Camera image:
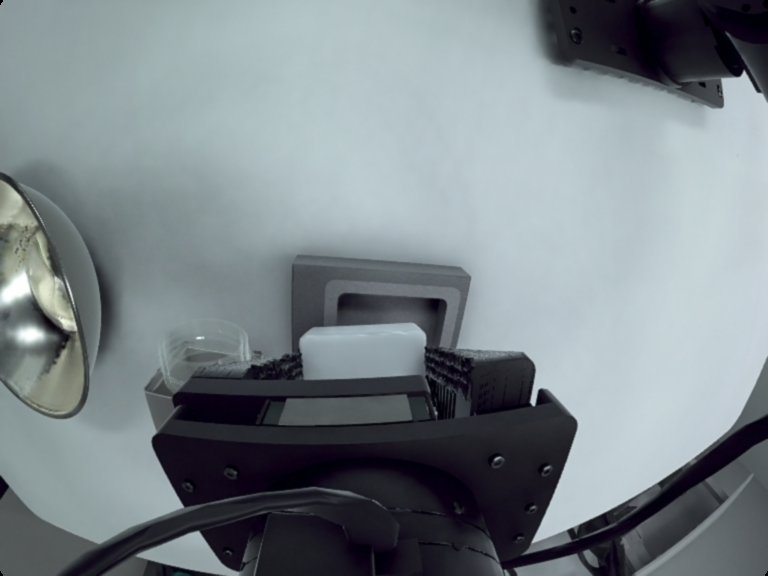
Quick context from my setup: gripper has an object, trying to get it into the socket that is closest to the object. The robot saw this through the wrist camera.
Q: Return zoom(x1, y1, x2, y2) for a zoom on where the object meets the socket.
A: zoom(240, 230, 480, 470)
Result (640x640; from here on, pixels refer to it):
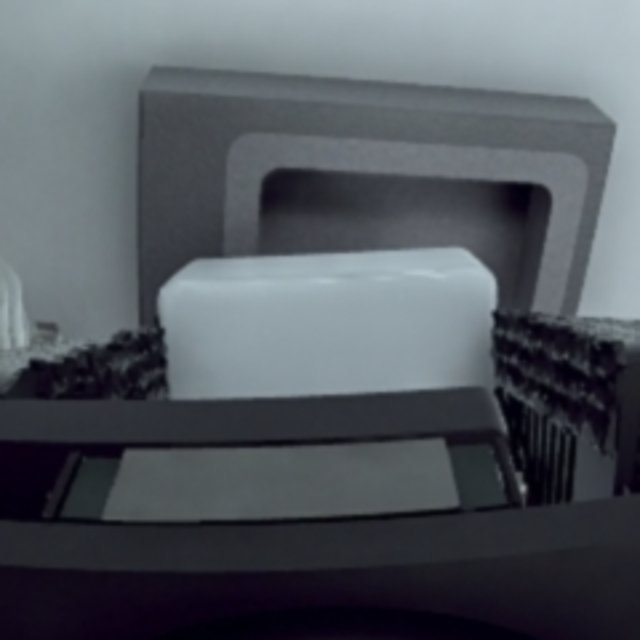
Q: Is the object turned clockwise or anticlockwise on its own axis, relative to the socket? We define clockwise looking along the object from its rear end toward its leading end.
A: anticlockwise
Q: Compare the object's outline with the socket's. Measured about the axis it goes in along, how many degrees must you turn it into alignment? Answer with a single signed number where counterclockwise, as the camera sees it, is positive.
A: -7 degrees
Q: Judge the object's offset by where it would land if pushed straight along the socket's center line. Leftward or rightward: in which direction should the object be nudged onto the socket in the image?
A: Rightward
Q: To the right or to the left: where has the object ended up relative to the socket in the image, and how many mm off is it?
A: To the left, 15.5 mm
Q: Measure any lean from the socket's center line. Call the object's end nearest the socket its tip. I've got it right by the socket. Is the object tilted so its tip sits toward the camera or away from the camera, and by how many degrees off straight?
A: Tip away from the camera, 19°
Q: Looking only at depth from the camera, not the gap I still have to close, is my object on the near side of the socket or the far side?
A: It's on the far side.
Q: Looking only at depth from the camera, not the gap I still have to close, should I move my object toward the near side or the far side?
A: Toward the near side.
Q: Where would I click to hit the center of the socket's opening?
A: x=396, y=306
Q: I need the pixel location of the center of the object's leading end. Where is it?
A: x=335, y=397
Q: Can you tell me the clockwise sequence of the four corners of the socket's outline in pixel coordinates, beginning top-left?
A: x=261, y=165, x=556, y=184, x=507, y=420, x=249, y=414
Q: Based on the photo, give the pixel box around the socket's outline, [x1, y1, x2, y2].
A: [249, 165, 556, 420]
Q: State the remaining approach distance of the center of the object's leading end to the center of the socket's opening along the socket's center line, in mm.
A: 14.5 mm
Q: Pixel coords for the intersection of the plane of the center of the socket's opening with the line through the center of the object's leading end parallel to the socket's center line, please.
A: x=331, y=358
